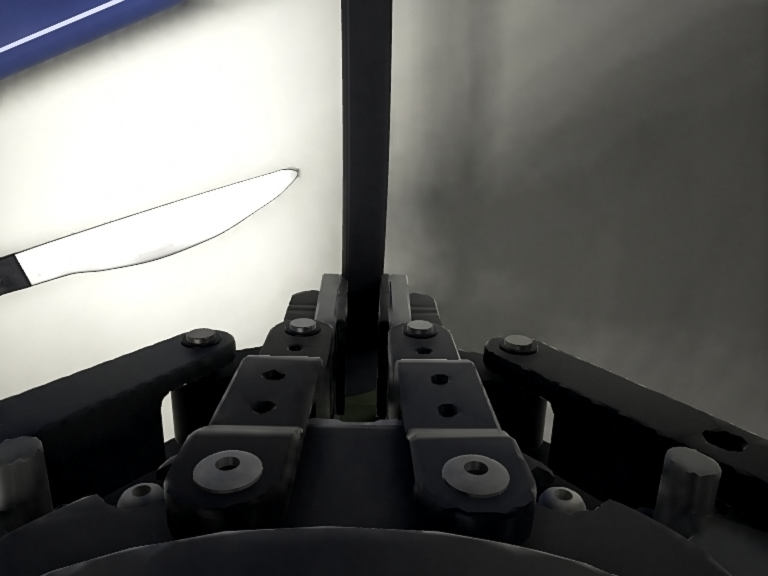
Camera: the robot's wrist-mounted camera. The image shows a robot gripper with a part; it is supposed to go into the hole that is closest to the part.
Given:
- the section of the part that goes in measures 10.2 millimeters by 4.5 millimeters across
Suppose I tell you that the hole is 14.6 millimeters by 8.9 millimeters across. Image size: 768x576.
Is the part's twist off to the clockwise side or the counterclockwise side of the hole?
counterclockwise
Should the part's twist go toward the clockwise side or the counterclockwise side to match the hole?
clockwise
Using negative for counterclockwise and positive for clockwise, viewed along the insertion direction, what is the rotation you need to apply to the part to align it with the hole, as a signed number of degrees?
+25°
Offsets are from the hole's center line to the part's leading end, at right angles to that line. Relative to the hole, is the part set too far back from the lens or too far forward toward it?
Too far back from the lens, 7 mm.
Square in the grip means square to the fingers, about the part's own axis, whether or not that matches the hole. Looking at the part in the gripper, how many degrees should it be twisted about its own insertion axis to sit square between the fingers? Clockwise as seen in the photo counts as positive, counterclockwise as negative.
26°
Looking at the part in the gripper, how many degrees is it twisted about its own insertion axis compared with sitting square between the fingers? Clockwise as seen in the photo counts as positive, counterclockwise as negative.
-26°
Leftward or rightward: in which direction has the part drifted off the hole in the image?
Leftward
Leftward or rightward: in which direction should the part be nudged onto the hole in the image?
Rightward
